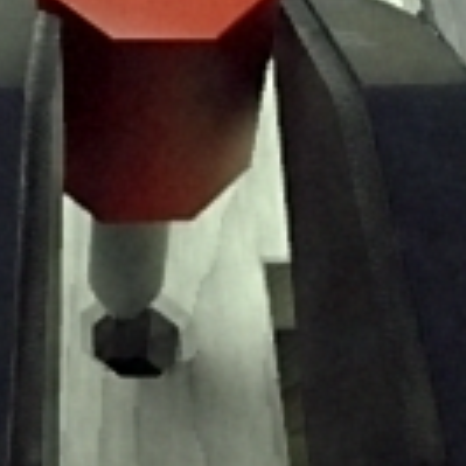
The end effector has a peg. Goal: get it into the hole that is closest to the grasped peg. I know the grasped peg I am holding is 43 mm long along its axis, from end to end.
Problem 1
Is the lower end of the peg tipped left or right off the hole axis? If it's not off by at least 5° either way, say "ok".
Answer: ok

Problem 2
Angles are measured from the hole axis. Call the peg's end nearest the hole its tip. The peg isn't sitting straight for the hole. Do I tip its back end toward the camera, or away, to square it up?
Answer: Away

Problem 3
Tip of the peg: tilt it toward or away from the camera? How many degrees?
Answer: Toward, 8°
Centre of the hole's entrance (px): x=137, y=333
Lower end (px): x=123, y=303
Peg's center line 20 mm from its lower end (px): x=136, y=159
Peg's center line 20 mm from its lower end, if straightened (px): x=141, y=127
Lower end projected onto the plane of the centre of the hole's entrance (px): x=120, y=328
